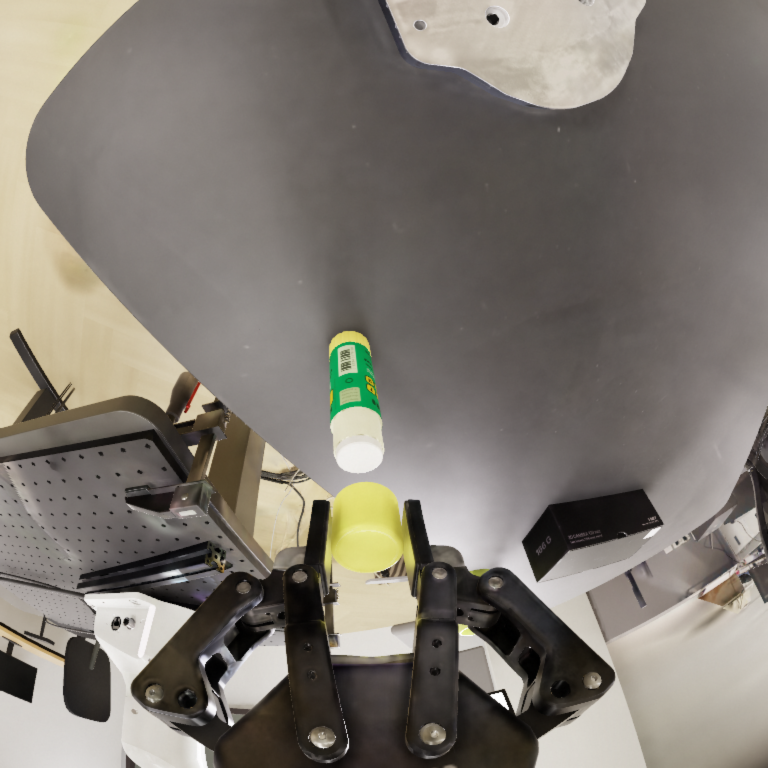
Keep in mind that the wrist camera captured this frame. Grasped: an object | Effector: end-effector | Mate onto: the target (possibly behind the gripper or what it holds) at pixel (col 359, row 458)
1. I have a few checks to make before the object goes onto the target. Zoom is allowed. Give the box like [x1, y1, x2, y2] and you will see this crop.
[300, 420, 500, 620]
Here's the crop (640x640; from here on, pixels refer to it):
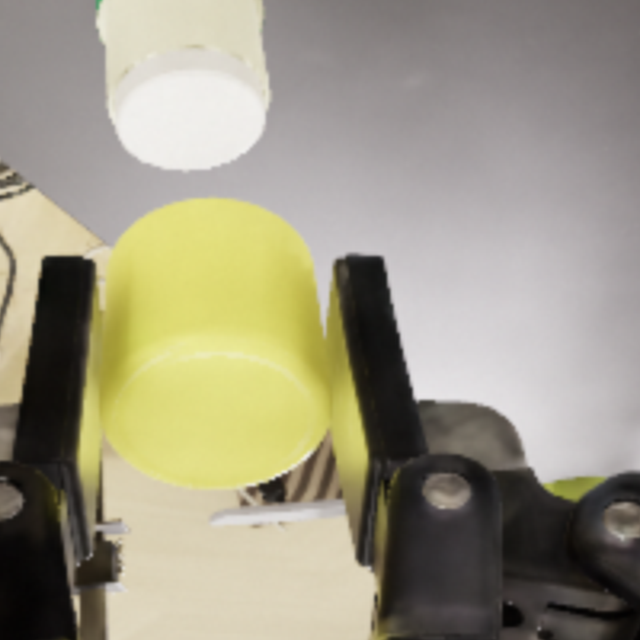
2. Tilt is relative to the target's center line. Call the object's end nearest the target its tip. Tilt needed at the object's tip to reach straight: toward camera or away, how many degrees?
Toward, 16°
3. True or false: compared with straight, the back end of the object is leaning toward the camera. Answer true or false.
true
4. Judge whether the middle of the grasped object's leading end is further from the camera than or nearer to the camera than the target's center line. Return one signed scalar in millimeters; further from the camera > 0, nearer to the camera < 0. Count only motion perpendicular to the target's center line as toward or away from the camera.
1.6
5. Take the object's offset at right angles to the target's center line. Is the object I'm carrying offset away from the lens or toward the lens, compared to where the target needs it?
It's offset away from the lens.
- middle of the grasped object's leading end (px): (210, 280)
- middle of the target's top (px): (191, 124)
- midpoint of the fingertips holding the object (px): (212, 306)
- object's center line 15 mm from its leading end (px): (213, 348)
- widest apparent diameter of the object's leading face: 208 px
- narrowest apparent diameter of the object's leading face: 157 px
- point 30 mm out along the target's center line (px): (207, 275)
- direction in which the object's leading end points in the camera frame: [-0.06, -0.36, 0.93]
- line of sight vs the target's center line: 49°
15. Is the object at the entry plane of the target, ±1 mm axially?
no
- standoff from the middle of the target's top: 29.9 mm
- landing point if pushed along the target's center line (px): (194, 130)
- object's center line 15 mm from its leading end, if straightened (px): (220, 366)
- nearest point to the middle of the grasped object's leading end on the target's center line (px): (207, 274)
